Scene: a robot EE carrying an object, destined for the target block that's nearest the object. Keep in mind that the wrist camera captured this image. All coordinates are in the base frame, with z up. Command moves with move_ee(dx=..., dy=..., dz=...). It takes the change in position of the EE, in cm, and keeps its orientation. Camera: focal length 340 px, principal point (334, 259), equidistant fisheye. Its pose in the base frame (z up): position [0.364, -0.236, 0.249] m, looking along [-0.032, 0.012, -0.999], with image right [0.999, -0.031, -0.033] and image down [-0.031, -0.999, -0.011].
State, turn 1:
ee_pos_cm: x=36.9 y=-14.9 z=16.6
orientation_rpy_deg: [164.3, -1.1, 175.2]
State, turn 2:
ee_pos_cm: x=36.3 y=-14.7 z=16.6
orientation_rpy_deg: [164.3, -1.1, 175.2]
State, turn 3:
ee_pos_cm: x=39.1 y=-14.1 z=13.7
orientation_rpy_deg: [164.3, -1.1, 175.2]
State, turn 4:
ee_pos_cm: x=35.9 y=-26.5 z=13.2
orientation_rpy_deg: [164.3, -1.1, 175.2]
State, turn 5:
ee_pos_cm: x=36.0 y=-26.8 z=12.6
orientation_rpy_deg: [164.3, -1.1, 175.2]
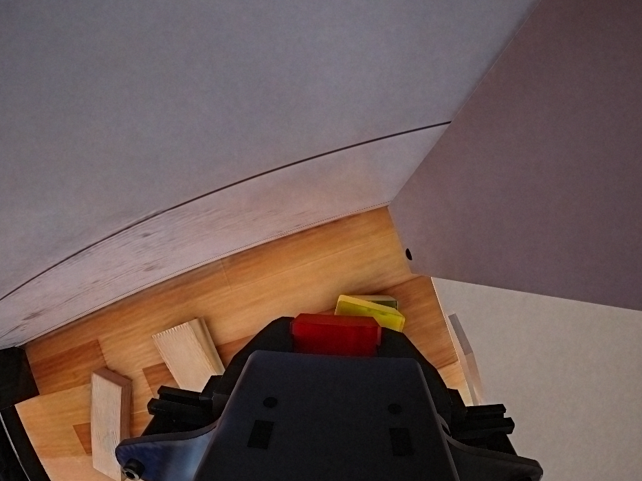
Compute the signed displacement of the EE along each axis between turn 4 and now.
x=0.1 y=-0.3 z=-0.6
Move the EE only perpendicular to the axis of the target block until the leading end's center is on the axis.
move_ee(dx=1.2, dy=0.2, dz=0.0)
